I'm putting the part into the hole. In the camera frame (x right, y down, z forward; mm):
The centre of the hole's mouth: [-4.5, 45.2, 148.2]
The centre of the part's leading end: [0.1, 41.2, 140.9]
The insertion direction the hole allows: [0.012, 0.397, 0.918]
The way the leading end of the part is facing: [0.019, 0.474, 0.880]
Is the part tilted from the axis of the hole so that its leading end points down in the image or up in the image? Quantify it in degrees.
Down, 5 degrees
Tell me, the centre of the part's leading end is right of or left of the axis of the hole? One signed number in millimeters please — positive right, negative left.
+4.7
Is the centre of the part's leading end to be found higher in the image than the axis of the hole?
Yes
